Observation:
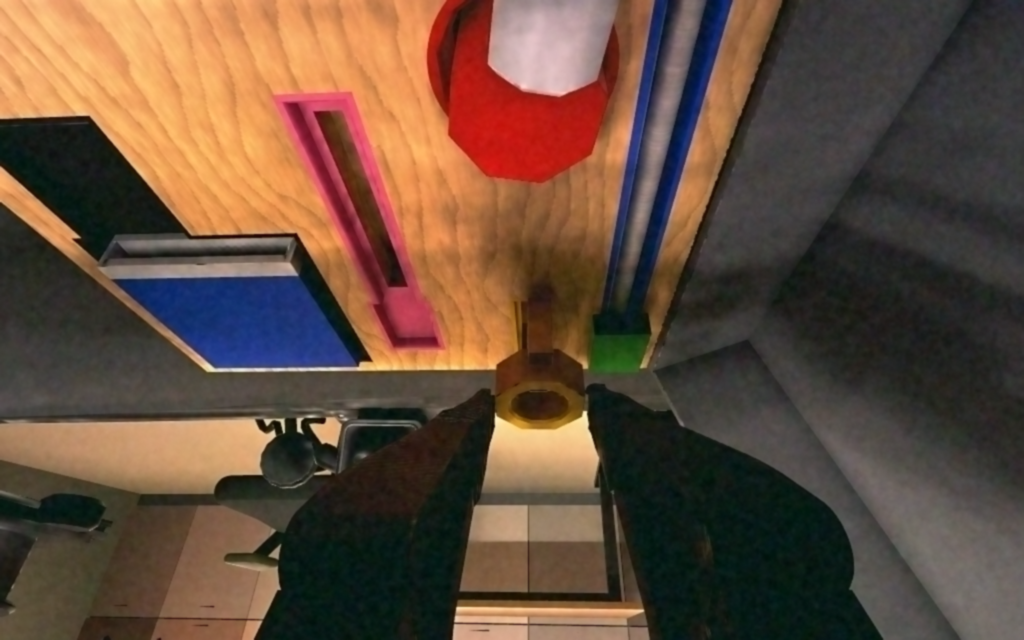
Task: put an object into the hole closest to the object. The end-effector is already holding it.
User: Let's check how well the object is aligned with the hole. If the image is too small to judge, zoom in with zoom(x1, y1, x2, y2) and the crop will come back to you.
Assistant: zoom(400, 230, 660, 490)
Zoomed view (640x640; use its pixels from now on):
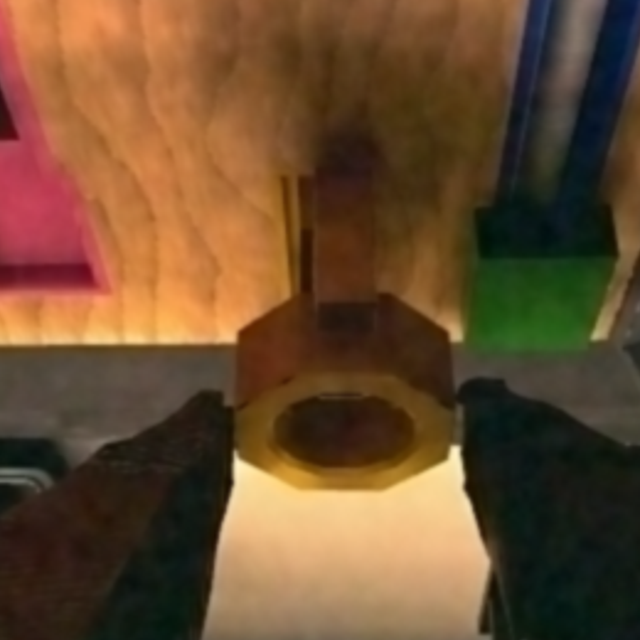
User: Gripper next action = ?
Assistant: Tilt the object's back end 9 degrees further from the camera, pivoting on its leading end. Shift the object 2.1 mm to the left and 6.0 mm further from the camera. Then push it straight in.
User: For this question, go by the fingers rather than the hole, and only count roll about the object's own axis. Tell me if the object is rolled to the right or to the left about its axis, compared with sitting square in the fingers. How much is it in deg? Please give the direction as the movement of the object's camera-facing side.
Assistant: Right, 1 degree
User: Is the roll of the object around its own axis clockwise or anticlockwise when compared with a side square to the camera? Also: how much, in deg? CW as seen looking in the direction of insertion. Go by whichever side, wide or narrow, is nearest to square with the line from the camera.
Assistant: Clockwise, 2 degrees
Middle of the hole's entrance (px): (324, 257)
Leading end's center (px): (339, 258)
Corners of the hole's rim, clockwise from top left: (284, 177), (359, 176), (357, 322), (295, 323)
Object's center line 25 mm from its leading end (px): (343, 415)
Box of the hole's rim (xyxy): [284, 176, 359, 323]
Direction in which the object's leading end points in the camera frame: [0.02, -0.74, 0.67]
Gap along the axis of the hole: 4.0 mm
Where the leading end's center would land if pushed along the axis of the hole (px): (339, 233)
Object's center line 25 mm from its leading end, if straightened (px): (342, 430)
